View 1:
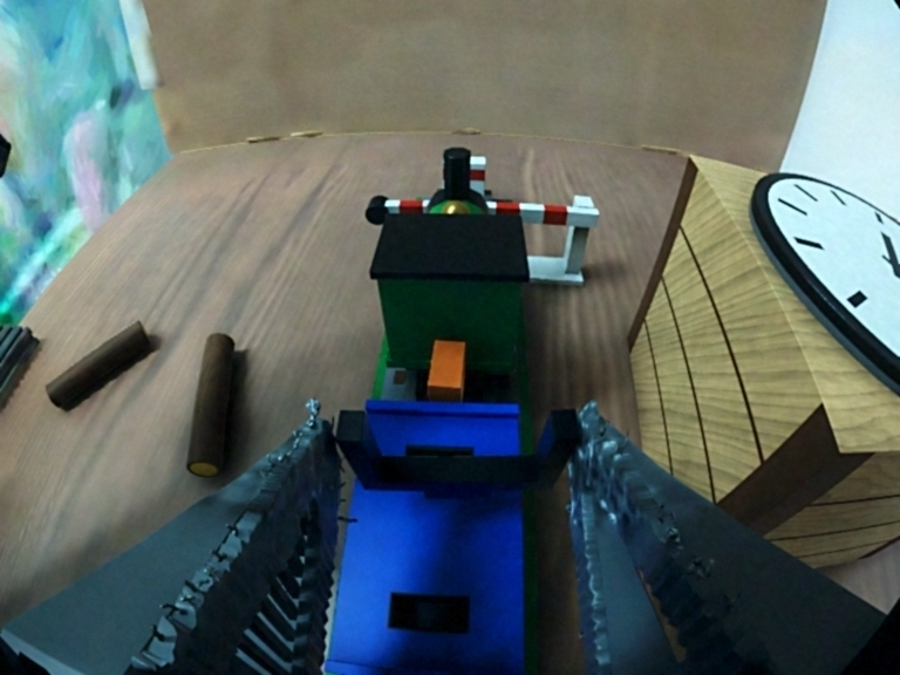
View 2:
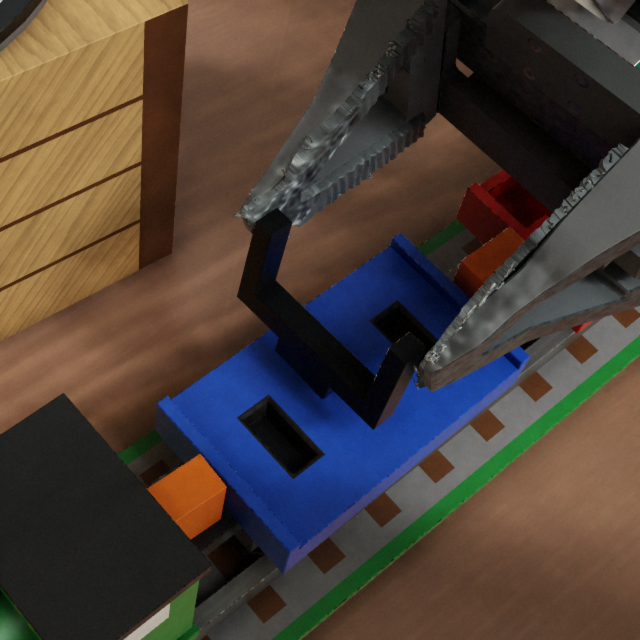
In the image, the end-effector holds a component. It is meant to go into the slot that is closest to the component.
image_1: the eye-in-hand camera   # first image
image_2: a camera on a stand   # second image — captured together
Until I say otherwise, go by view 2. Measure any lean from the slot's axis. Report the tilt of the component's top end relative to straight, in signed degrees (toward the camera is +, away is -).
-3°

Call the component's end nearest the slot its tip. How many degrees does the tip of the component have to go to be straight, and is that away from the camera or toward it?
3°, away from the camera

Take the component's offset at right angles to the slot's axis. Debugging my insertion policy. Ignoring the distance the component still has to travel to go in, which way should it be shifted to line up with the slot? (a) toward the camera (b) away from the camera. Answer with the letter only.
a

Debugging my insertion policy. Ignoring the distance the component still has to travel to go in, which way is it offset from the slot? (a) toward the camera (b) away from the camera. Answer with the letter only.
b

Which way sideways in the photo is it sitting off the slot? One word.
right

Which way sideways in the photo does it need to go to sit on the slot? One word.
left

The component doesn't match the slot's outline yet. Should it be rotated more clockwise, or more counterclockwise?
It should be rotated more clockwise.

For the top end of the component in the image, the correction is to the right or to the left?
left

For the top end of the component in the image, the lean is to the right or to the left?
right

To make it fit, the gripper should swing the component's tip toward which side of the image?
Right
